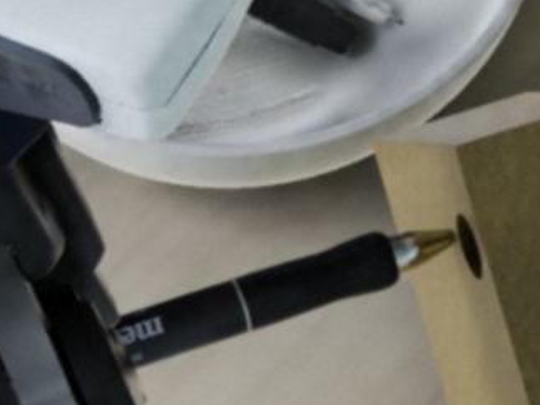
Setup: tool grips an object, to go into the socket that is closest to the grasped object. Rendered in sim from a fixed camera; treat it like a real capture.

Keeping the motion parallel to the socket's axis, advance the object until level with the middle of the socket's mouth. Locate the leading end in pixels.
(454, 235)
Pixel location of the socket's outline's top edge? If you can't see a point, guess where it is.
(458, 213)
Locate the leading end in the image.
(454, 235)
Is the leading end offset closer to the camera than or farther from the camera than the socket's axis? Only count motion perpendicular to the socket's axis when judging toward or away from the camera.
Farther
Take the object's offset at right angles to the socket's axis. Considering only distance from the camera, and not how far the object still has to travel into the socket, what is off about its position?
It is too far from the camera
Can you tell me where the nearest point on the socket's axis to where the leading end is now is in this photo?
(468, 246)
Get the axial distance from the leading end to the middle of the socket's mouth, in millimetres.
0.2
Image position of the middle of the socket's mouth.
(469, 246)
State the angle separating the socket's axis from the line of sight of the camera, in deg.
77
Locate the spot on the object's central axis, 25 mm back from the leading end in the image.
(339, 273)
